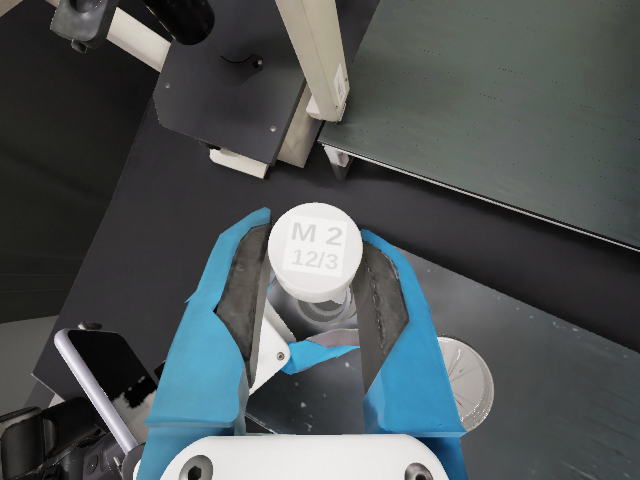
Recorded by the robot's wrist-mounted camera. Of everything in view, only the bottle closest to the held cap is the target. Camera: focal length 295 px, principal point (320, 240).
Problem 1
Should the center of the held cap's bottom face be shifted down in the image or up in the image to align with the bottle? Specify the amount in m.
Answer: 0.021 m down

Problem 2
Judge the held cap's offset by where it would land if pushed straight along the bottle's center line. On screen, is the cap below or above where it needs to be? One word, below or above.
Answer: above

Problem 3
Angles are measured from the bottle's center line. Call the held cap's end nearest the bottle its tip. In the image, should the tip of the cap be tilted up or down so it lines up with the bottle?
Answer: up

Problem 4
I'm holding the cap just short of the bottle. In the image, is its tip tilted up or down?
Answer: Down

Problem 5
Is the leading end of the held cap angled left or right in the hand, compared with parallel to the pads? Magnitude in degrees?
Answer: 2.2 degrees right

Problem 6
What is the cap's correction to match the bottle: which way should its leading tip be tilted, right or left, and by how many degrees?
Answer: Right, 10.4 degrees

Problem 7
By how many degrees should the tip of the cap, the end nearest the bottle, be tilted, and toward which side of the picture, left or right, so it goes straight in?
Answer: 10.4° to the right
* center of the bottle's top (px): (321, 296)
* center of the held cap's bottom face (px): (315, 260)
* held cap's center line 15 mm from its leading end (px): (315, 252)
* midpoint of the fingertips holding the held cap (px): (316, 235)
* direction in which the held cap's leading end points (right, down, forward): [-0.02, 0.31, 0.95]
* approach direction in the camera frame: [0.17, 0.09, 0.98]

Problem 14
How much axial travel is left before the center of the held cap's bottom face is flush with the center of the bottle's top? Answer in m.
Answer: Unclear when looking along the axis: about 0.023 to 0.042 m. A look from the side would settle it.
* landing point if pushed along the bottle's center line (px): (325, 261)
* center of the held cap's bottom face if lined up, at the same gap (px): (311, 302)
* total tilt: 16.6 degrees
